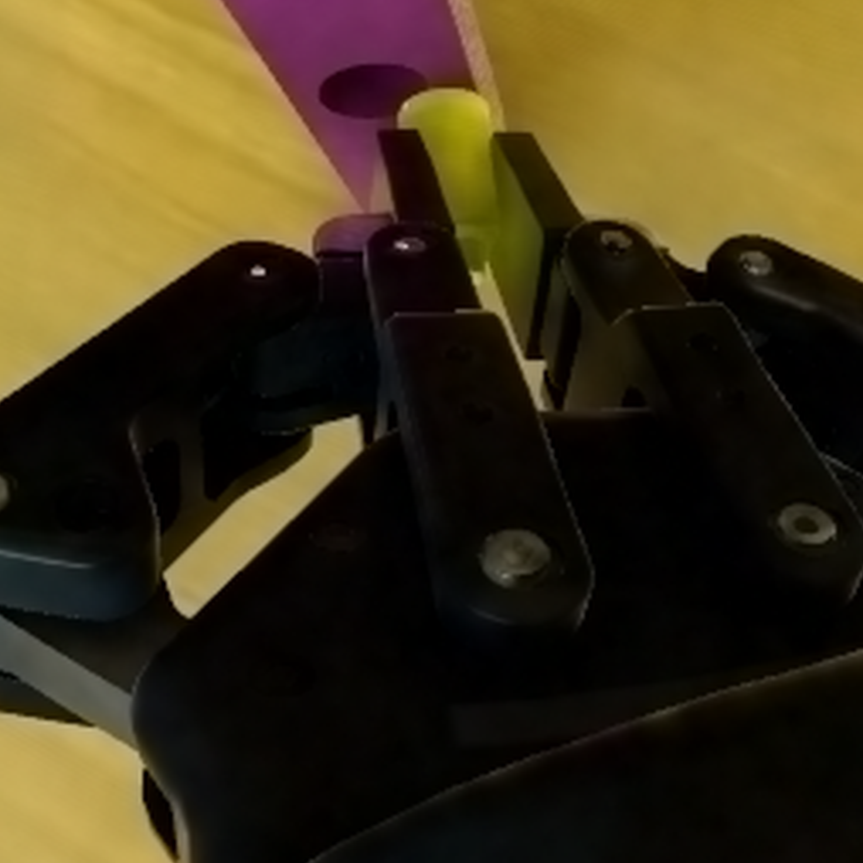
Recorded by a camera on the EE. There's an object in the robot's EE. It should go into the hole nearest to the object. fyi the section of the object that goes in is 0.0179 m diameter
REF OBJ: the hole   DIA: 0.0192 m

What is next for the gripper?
Tilt the object's rear end 3.0° away from the camera, pivoting on its leading end. Shift the object 12 mm left and 7 mm toward the camera. Then guide it straight in.

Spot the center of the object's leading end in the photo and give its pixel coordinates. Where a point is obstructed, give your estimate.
[443, 111]

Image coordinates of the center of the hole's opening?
[374, 92]

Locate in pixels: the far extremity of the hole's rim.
[377, 118]

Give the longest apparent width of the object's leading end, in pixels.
90

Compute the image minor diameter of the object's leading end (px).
46

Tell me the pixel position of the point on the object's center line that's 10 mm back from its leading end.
[447, 161]

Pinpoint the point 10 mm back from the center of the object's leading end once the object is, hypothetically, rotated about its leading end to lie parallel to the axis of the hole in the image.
[448, 163]

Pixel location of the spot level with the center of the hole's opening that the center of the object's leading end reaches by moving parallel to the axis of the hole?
[442, 105]

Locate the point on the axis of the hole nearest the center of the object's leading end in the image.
[374, 98]

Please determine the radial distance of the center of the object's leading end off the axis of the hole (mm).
14
